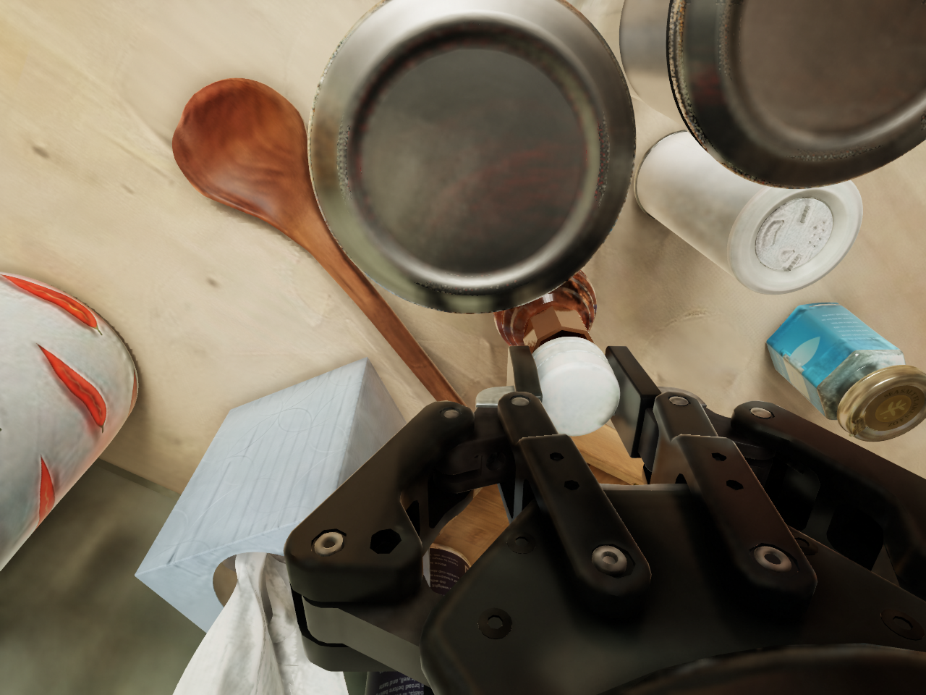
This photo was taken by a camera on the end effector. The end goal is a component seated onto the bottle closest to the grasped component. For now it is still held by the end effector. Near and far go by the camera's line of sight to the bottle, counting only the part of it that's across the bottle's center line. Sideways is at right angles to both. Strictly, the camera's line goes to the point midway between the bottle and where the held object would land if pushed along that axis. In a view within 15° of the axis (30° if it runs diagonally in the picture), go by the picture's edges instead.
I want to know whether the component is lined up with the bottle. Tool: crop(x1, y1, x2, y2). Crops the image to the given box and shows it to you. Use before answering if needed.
crop(500, 290, 630, 420)
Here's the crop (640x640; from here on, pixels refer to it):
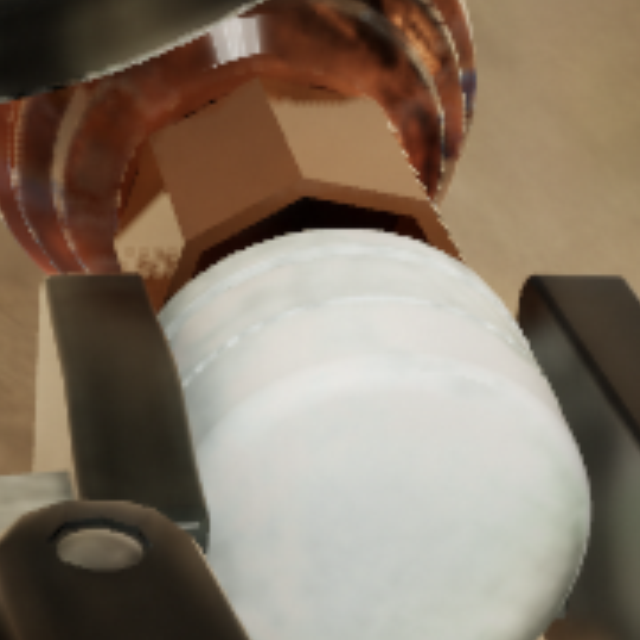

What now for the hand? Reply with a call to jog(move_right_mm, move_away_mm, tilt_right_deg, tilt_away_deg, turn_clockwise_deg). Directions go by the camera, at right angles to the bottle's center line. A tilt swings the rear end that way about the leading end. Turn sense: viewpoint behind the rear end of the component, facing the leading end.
jog(1.7, -4.6, 0, 6, 0)

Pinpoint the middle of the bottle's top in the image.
(313, 325)

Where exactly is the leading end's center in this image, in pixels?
(322, 411)

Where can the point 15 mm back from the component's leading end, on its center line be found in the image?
(365, 519)

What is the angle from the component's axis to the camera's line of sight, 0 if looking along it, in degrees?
30

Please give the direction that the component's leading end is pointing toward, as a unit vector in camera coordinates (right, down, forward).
[0.00, -0.43, 0.90]

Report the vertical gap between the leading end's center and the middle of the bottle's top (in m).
0.0039

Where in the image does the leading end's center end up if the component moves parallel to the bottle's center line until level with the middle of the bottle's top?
(311, 382)

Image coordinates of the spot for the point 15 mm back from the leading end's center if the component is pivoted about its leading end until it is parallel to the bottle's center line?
(372, 536)
